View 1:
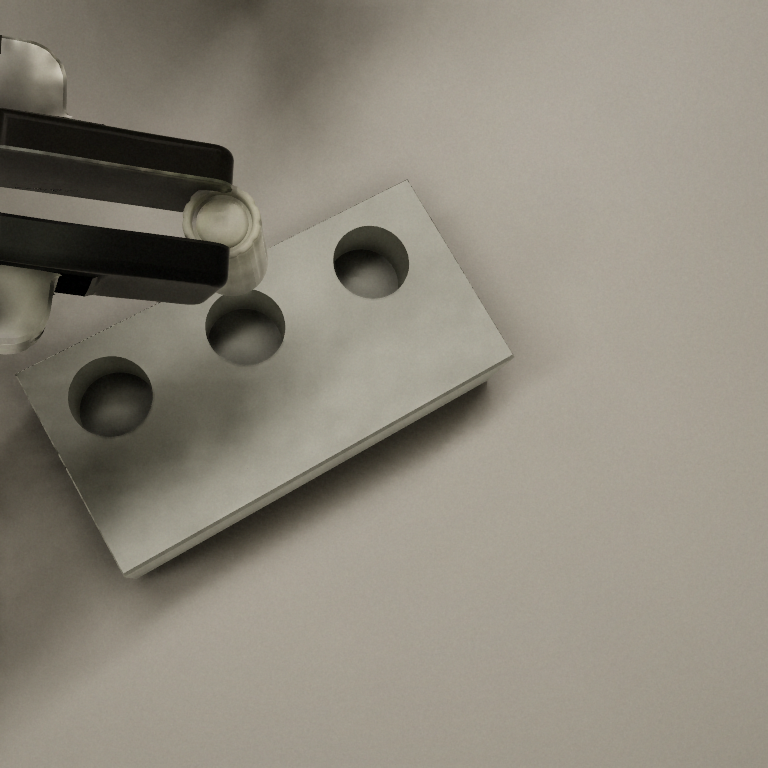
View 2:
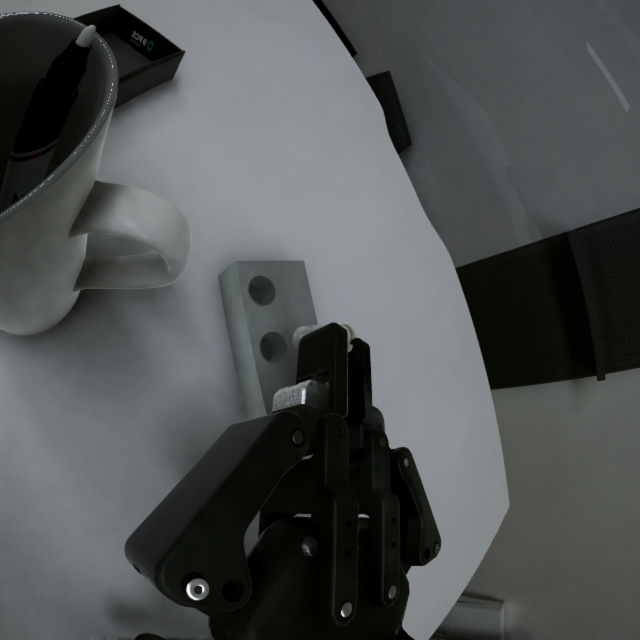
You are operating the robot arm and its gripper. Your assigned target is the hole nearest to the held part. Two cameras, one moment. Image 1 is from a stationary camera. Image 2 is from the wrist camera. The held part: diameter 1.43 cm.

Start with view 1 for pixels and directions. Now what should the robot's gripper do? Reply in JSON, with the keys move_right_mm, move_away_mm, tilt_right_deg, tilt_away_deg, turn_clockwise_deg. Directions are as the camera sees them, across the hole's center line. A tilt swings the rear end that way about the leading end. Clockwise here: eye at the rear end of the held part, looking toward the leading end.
{"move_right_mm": 3.0, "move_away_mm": -3.6, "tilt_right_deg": 3, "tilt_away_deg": 5, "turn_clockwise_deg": 0}
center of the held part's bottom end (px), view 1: [232, 261]
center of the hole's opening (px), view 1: [245, 326]
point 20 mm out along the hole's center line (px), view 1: [246, 301]
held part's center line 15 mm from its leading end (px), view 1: [226, 240]
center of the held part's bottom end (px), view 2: [303, 341]
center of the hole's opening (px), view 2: [273, 347]
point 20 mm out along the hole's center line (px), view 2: [292, 342]
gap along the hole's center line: 36 mm
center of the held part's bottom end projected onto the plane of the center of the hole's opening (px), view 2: [267, 350]
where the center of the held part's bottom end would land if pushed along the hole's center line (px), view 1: [232, 311]
